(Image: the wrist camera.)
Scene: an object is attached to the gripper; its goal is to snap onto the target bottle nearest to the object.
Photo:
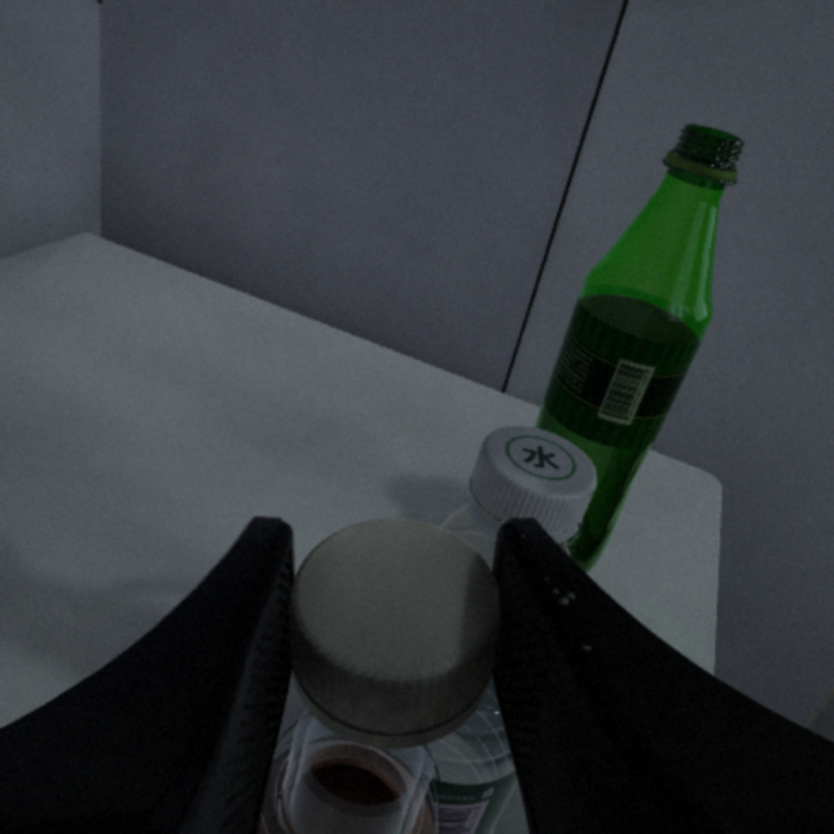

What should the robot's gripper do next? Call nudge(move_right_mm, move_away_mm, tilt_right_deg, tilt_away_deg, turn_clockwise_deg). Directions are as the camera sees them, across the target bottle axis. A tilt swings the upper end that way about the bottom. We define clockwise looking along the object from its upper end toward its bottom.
nudge(-0.1, -0.3, 8, 6, 0)

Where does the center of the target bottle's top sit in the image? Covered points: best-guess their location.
(365, 746)

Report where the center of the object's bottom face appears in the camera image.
(392, 654)

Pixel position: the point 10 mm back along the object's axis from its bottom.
(394, 614)

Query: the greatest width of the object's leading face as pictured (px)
200

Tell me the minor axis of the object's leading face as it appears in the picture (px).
170

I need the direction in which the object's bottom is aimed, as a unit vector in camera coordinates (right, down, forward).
[-0.05, 0.80, 0.60]

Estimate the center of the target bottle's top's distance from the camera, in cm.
14.6 cm

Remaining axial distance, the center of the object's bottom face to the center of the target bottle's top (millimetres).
24 mm

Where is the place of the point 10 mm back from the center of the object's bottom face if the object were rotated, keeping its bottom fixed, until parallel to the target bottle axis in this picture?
(405, 611)

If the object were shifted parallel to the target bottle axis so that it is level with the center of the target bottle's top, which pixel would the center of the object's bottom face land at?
(365, 745)
